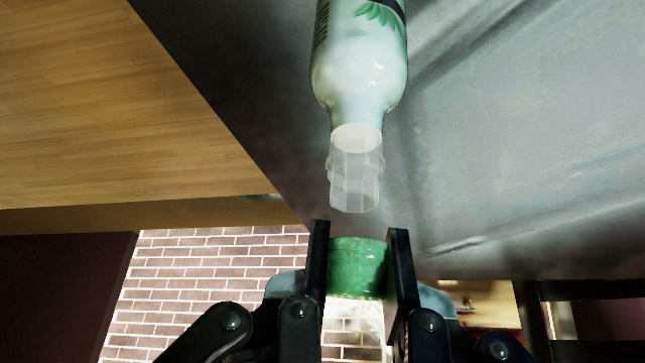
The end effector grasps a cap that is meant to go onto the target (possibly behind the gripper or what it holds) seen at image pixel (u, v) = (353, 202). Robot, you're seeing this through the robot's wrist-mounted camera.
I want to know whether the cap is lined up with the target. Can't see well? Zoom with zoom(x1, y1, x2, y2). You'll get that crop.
zoom(300, 160, 490, 350)
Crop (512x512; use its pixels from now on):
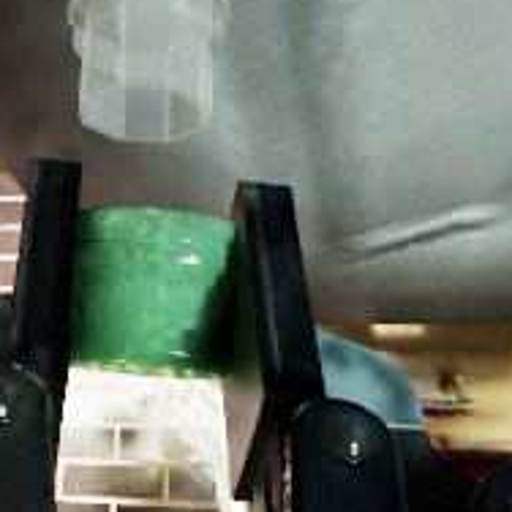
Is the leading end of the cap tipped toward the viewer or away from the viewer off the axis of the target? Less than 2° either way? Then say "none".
Toward
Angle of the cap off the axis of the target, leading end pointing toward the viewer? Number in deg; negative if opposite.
10
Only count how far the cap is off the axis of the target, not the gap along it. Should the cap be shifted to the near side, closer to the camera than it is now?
No
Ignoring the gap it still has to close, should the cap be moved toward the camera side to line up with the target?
No
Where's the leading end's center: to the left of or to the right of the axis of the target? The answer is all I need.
Right
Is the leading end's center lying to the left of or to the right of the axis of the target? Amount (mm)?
Right, 2 mm
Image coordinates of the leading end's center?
(152, 225)
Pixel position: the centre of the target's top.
(144, 114)
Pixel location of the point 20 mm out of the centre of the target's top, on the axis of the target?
(140, 241)
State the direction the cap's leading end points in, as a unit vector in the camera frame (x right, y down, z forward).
[0.08, -0.94, 0.32]
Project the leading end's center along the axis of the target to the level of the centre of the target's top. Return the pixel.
(155, 107)
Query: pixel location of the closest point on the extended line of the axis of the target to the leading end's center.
(140, 230)
